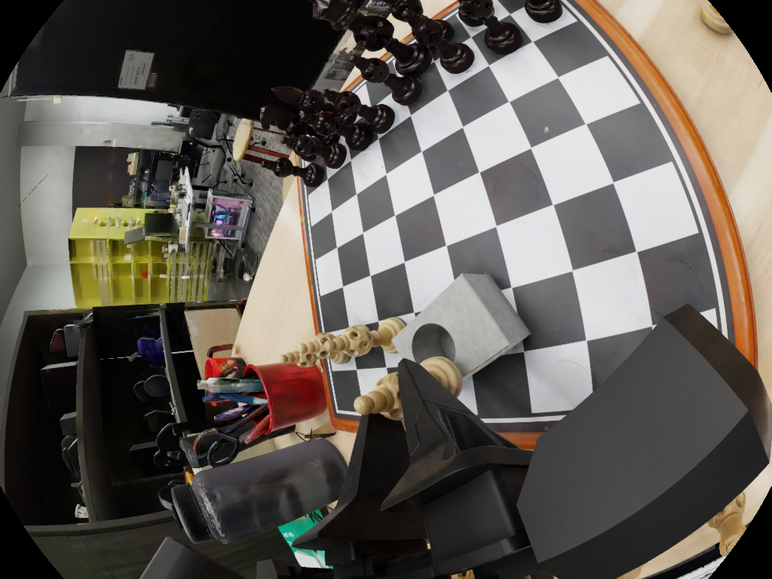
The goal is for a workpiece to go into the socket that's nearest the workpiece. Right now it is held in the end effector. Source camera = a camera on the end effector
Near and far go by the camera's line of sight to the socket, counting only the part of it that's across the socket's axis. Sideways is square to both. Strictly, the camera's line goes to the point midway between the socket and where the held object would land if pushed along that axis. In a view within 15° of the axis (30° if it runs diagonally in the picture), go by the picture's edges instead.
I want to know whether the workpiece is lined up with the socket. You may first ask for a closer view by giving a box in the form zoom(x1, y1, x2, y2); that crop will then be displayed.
zoom(280, 260, 540, 520)
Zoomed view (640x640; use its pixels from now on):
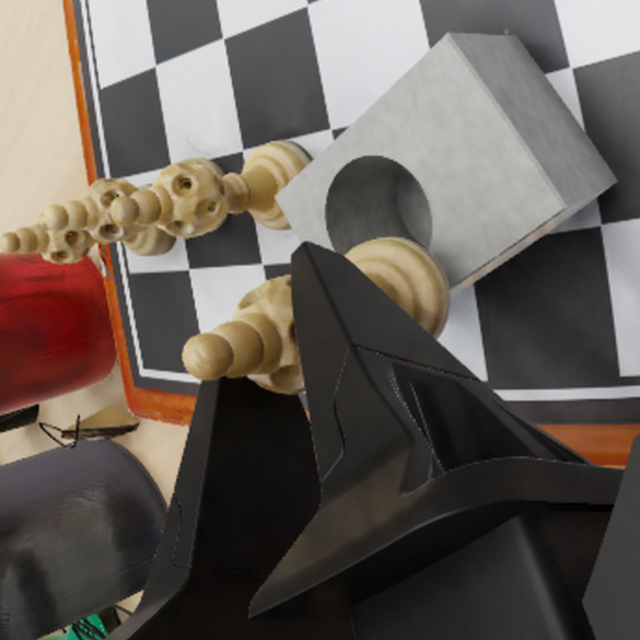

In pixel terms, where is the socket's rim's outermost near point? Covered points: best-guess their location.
(427, 198)

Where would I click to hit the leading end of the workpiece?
(398, 296)

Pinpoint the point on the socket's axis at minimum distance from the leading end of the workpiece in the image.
(366, 223)

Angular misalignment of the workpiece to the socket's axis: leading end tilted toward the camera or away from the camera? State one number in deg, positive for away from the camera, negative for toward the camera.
7.6

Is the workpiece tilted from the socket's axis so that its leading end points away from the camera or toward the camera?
away

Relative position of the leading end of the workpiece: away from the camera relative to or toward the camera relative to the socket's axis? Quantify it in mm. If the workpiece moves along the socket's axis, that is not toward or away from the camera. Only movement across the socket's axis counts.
toward, 1.2 mm

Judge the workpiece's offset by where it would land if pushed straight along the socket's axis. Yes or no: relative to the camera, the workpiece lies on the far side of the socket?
No

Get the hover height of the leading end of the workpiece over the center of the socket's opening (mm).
3.7 mm

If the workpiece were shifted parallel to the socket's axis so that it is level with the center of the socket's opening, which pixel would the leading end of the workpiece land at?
(407, 291)

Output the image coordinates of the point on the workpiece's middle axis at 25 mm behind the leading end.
(340, 318)

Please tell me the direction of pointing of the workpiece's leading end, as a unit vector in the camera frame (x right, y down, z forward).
[0.62, 0.08, 0.78]

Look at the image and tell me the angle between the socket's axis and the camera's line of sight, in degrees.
36.8°

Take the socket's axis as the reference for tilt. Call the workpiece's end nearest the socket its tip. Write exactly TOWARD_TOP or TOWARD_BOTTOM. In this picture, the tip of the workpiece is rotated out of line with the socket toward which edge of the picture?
TOWARD_BOTTOM

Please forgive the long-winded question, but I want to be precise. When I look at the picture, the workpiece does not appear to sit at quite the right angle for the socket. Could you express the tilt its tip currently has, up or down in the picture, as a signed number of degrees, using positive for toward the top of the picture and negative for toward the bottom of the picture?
-2.4°

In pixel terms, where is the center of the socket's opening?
(376, 220)
